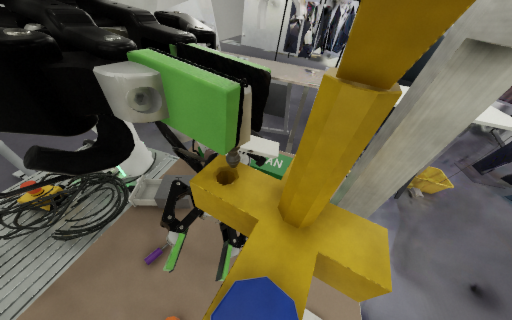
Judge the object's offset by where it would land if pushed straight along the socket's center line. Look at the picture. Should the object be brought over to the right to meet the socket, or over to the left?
left

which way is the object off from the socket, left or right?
right

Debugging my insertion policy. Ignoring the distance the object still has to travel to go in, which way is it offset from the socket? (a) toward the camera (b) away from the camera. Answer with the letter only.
b
